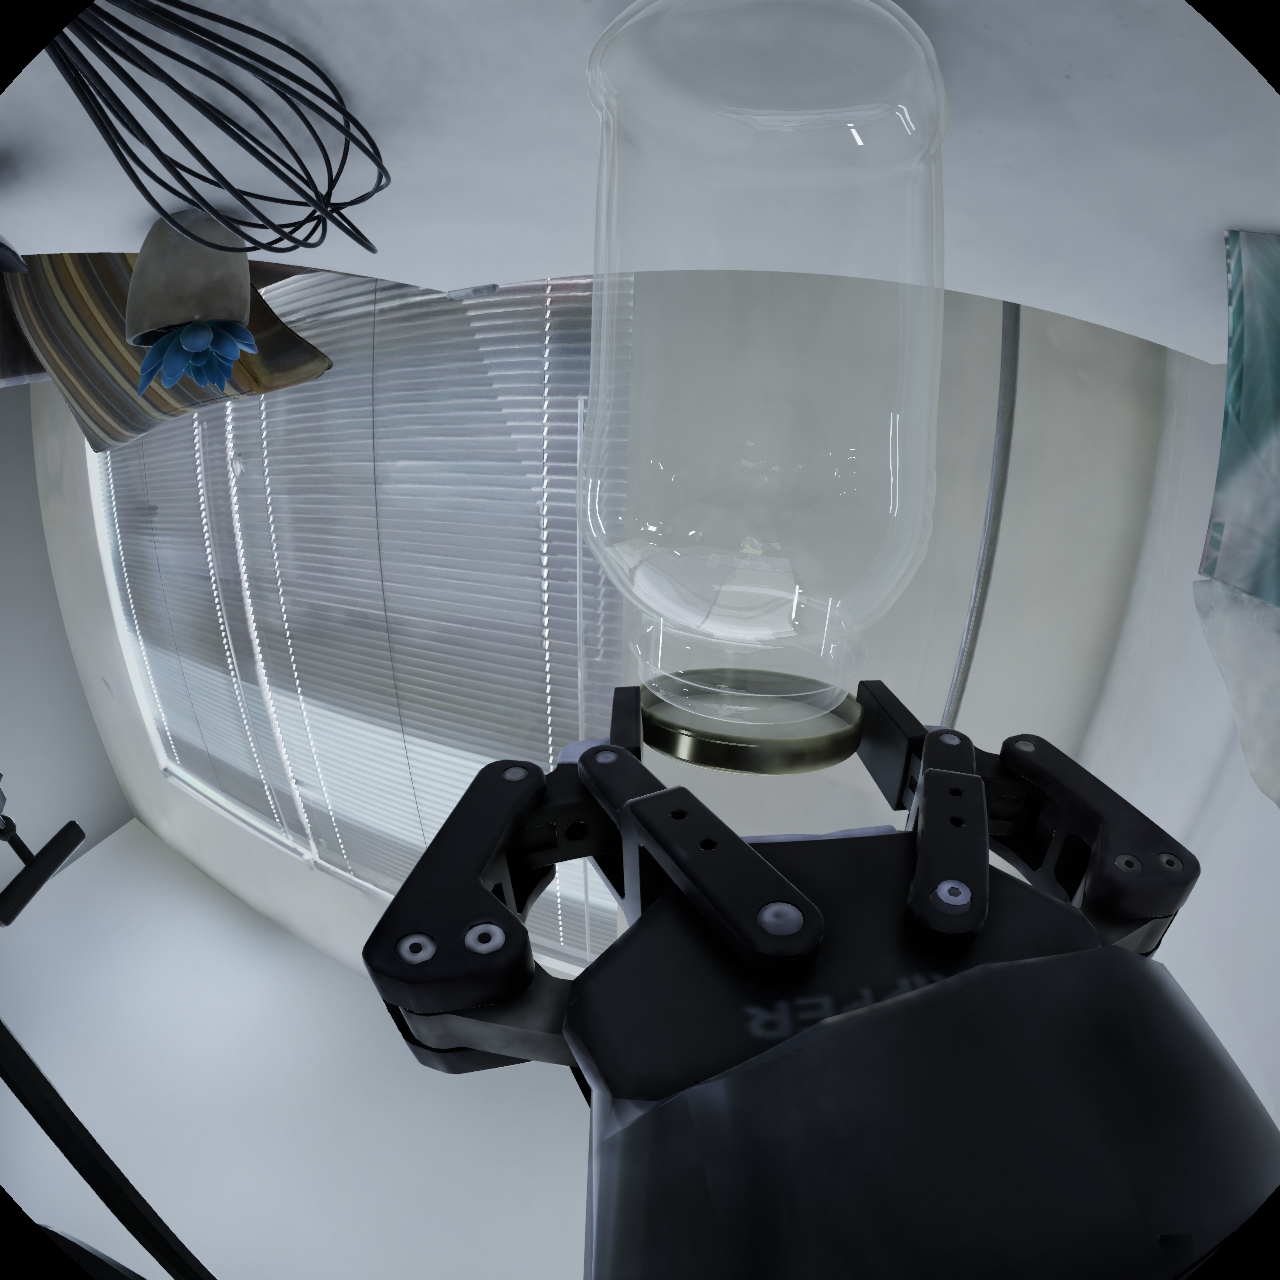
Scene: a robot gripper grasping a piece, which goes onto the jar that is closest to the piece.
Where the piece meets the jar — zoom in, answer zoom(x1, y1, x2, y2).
zoom(540, 470, 930, 860)
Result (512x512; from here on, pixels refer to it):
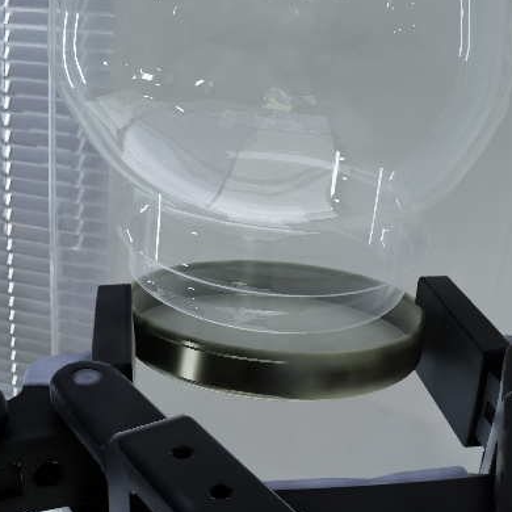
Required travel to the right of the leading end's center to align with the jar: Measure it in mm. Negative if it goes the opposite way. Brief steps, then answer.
Leading end at [276, 297], jar at [266, 263]
Gap along the axis ≈ 11.2 mm
Pushed straight on, it lands at [282, 251]
Its miss has a component of 13.7 px to the right
Scale that way ≈ 4.79 px/mm
Offset = 13.7 / 4.79 = 2.9 mm
Answer: -2.9
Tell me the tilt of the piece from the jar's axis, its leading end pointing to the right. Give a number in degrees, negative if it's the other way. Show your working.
Leading end at [276, 297]
10 mm back along its center line: [272, 340]
If it were straight, that would be at [270, 337]
The difference has a component of 2.0 px to the right
At about 4.46 px/mm, that's 2.0 / 4.46 = 0.4 mm
Its rear end leans asin(0.4 / 10) = 2° that way, so its leading end points to the left
Answer: -2
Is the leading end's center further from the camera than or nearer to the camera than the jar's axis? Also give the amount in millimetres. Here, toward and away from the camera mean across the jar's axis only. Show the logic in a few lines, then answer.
Leading end at [276, 297], jar at [266, 263]
Gap along the axis ≈ 11.2 mm
Pushed straight on, it lands at [282, 251]
Its miss has a component of 14.2 px further from the camera
Scale that way ≈ 1.99 px/mm
Offset = 14.2 / 1.99 = 7.1 mm
Answer: Further, 7.1 mm
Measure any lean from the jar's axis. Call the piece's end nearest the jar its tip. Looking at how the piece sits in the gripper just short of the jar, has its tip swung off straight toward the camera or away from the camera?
Its tip has swung 11° away from the camera.
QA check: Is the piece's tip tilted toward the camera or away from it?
The tip is tilted 11° away from the camera.
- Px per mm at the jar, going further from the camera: 2.1
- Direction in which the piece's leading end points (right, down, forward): [0.03, -0.98, -0.21]
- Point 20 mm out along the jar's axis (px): [256, 347]
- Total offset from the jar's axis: 7.7 mm
